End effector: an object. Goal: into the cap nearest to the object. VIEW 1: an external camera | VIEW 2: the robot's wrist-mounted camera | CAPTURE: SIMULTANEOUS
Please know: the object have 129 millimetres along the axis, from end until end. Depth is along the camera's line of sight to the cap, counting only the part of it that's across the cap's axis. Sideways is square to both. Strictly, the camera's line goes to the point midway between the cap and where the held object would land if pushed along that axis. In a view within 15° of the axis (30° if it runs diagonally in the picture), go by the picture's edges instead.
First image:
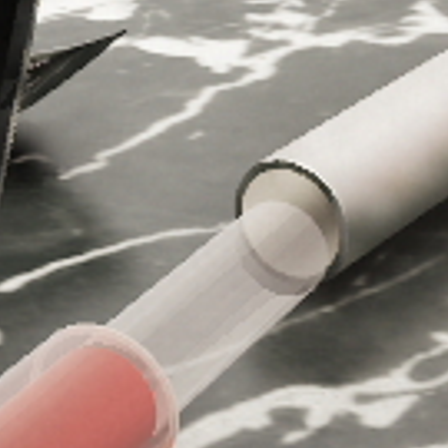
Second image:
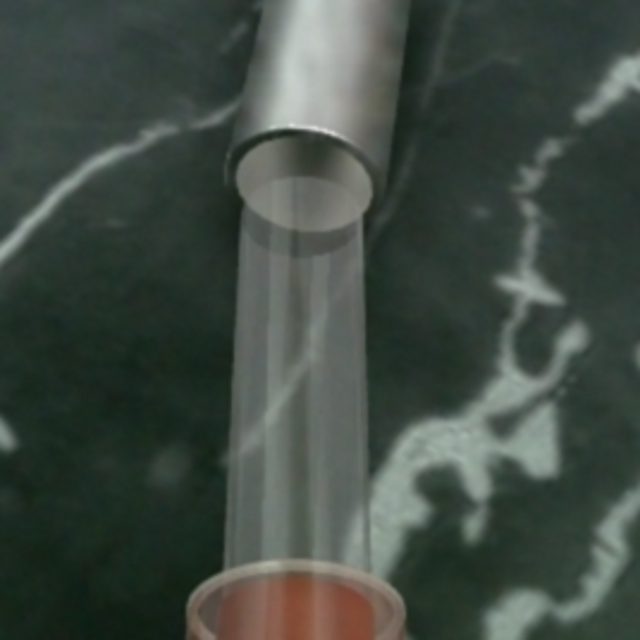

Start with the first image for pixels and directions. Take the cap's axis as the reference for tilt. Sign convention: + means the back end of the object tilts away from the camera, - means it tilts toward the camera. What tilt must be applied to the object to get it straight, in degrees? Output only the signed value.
+5.9

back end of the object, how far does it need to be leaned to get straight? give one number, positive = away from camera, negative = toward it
+5.9°

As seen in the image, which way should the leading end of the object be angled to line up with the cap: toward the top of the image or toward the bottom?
bottom

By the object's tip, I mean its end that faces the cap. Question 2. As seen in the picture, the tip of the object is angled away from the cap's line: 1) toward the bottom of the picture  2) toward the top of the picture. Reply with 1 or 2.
2

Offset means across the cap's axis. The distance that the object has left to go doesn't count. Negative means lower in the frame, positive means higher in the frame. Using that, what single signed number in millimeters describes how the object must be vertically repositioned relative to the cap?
+2 mm

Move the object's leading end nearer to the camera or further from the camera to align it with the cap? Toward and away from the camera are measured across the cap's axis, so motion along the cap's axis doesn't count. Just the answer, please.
nearer
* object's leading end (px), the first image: (281, 248)
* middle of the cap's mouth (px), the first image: (289, 223)
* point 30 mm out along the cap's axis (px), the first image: (116, 335)
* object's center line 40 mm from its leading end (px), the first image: (87, 416)
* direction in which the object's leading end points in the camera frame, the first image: [0.46, -0.43, 0.77]
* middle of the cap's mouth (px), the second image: (304, 186)
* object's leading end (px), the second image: (301, 217)
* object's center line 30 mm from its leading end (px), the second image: (296, 525)
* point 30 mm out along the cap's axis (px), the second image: (247, 485)
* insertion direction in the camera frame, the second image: [0.13, -0.75, 0.65]
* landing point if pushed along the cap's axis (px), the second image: (304, 202)
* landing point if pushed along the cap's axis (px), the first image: (291, 242)

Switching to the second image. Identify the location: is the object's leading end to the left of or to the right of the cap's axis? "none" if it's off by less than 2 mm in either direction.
none
